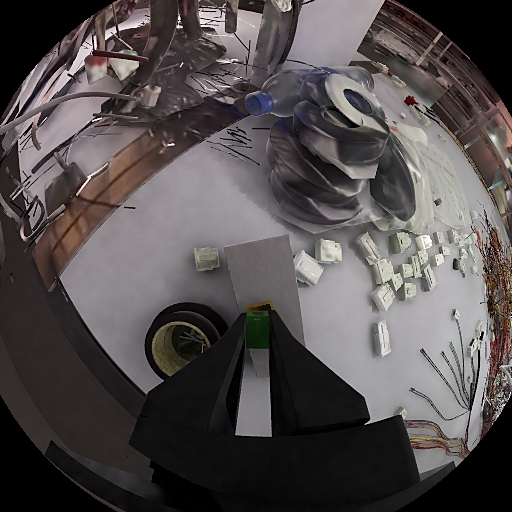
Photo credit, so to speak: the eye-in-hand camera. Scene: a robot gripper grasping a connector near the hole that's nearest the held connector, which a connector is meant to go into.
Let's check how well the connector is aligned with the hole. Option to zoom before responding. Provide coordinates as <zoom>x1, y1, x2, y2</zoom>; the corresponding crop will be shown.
<zoom>210, 270, 310, 370</zoom>
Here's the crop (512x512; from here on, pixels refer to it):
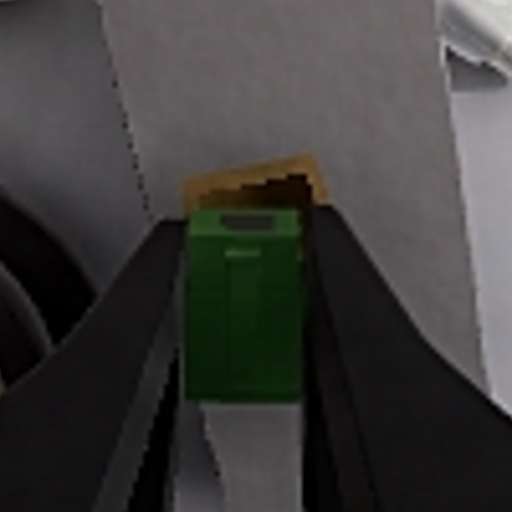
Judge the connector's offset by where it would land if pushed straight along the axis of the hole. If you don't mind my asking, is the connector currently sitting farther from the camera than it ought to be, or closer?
farther
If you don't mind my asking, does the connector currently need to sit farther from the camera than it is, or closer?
closer
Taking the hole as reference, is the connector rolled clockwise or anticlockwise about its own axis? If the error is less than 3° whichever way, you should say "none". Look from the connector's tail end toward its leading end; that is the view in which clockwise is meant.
Clockwise
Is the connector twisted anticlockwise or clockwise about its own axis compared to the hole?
Clockwise
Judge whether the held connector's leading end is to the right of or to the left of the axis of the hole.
Left
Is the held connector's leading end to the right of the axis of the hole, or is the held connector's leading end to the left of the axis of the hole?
Left
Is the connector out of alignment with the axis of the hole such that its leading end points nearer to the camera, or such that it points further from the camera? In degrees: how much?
1° further
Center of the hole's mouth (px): x=268, y=266
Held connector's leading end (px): x=244, y=286
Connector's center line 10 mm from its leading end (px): x=242, y=329
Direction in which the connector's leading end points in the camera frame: [0.03, -0.14, 0.99]
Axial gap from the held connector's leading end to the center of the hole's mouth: 1.1 mm
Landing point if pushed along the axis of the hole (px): x=243, y=282
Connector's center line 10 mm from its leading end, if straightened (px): x=248, y=330
